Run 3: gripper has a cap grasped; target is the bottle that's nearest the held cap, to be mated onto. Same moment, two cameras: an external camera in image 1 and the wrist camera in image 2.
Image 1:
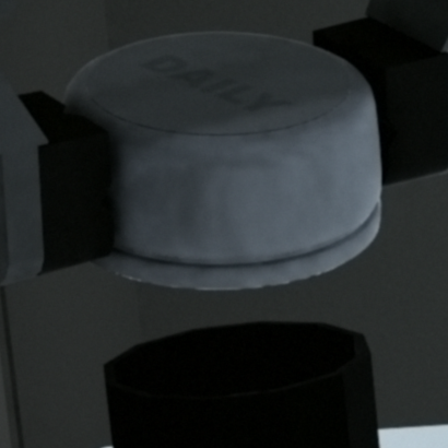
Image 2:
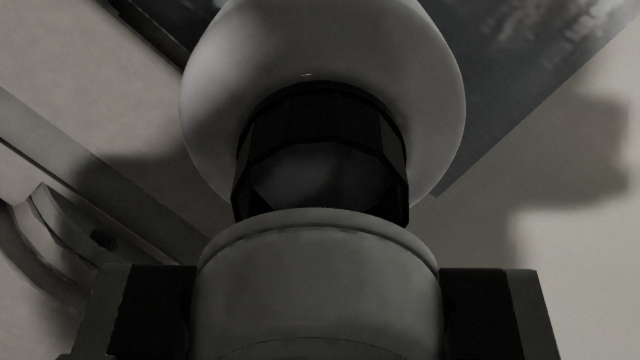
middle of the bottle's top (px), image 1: (236, 358)
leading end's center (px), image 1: (219, 221)
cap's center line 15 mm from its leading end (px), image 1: (219, 111)
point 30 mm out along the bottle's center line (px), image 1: (212, 128)
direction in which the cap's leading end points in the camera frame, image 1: [-0.03, 0.90, 0.43]
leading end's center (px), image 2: (317, 279)
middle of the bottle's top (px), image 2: (320, 210)
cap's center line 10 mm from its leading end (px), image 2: (316, 333)
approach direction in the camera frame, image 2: [0.01, -0.60, 0.80]
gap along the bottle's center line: 18.1 mm
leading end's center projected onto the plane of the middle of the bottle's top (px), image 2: (319, 211)
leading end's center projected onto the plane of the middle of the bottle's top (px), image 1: (234, 359)
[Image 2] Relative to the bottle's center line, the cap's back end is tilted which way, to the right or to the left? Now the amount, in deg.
left, 1°
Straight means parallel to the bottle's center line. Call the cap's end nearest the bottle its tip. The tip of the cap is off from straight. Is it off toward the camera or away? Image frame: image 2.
toward
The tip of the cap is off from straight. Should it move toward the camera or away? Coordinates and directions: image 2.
away
